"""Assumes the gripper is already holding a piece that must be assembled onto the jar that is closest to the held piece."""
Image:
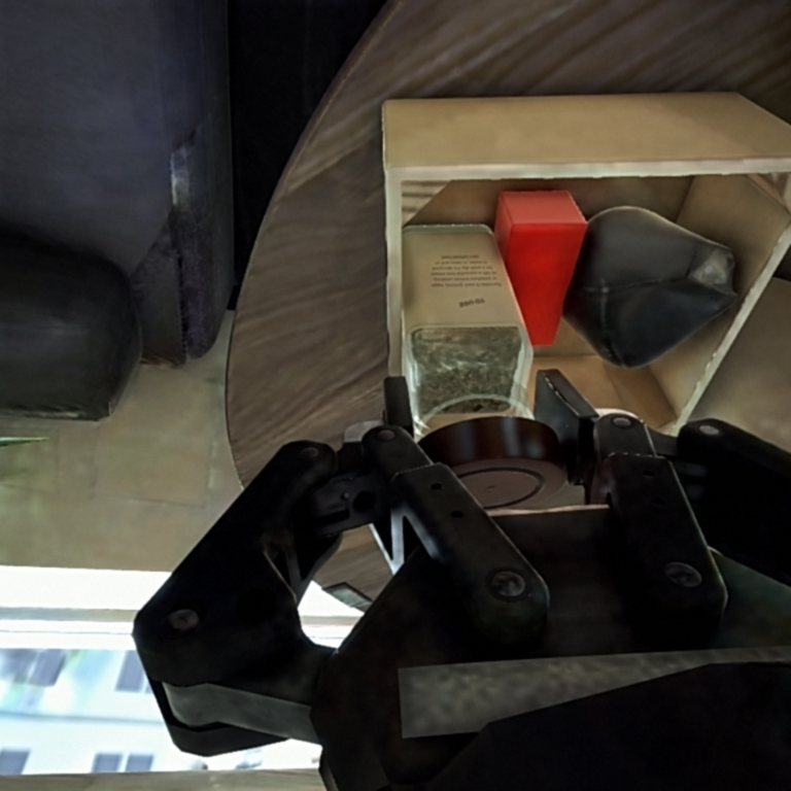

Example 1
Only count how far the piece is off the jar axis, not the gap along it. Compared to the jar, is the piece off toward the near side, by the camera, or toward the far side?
Toward the near side, 2.7 mm.
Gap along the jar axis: 8.8 mm
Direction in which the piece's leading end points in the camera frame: [-0.05, -0.84, 0.54]
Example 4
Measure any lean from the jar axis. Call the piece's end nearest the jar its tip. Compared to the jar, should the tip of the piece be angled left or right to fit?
Left.
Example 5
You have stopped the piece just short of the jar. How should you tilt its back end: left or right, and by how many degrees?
Right, 2°
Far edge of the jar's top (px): (481, 471)
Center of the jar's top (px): (474, 436)
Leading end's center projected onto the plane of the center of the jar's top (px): (478, 430)
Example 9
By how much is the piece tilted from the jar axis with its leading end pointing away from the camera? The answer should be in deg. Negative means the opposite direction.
-12
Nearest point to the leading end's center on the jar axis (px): (478, 458)
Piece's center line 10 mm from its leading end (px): (487, 483)
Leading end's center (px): (482, 452)
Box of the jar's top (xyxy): [415, 393, 535, 472]
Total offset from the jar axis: 3.1 mm
